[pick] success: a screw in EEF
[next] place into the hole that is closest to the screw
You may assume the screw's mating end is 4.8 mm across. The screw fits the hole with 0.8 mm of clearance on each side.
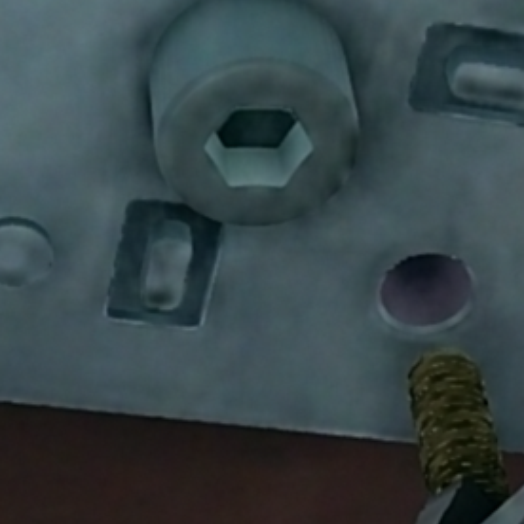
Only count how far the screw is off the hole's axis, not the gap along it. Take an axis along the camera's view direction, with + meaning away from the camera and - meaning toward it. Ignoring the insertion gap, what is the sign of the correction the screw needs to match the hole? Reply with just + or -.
+

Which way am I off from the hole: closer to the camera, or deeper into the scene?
Closer to the camera.
